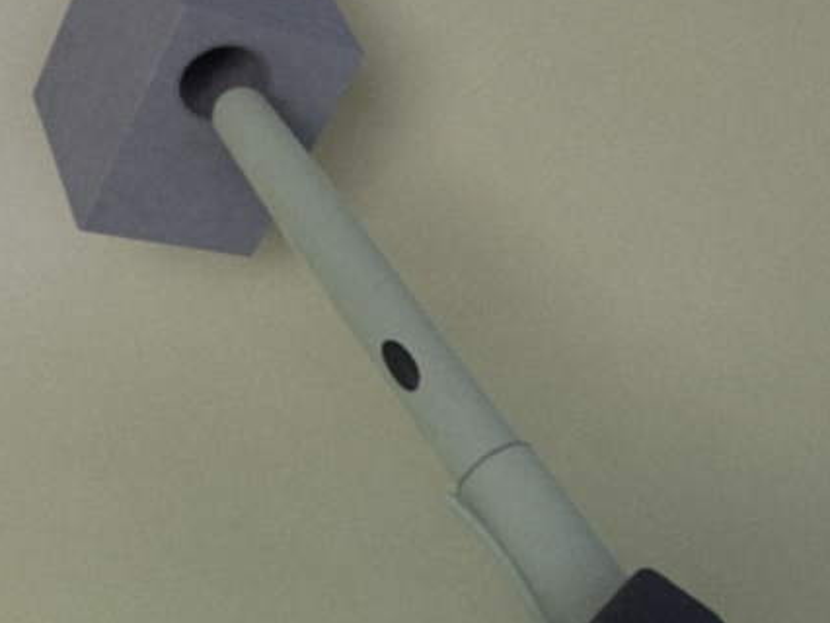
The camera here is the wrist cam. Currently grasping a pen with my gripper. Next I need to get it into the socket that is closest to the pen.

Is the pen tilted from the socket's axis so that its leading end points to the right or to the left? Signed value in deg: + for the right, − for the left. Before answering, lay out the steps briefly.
Leading end at x=233, y=104
50 mm back along its center line: x=376, y=306
If it were straight, that would be at x=325, y=302
The difference has a component of 44.8 px to the right
At about 6.41 px/mm, that's 44.8 / 6.41 = 7.0 mm
Its back end leans asin(7.0 / 50) = 8° that way, so its leading end points to the left
Answer: -8
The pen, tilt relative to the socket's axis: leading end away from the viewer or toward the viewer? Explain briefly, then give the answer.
If it were straight, the pen would be seen about 41° from end-on
It's seen about 50° from end-on
Its back end leans 50 - 41 = 9° away from the viewer, so its leading end points toward the viewer
Answer: Toward
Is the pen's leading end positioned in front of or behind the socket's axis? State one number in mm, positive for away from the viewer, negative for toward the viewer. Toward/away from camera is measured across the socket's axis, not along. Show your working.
Leading end at x=233, y=104, socket at x=223, y=83
Gap along the axis ≈ 2.9 mm
Pushed straight in, it lands at x=228, y=94
Its miss has a component of 12.2 px away from the viewer
Scale that way ≈ 4.55 px/mm
Offset = 12.2 / 4.55 = 2.7 mm
Answer: 2.7
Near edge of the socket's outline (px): x=207, y=50
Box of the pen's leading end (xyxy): [208, 82, 257, 125]
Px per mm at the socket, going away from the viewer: 4.6
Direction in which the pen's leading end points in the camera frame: [-0.53, -0.73, 0.43]
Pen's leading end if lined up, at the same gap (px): x=227, y=93
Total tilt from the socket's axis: 12°
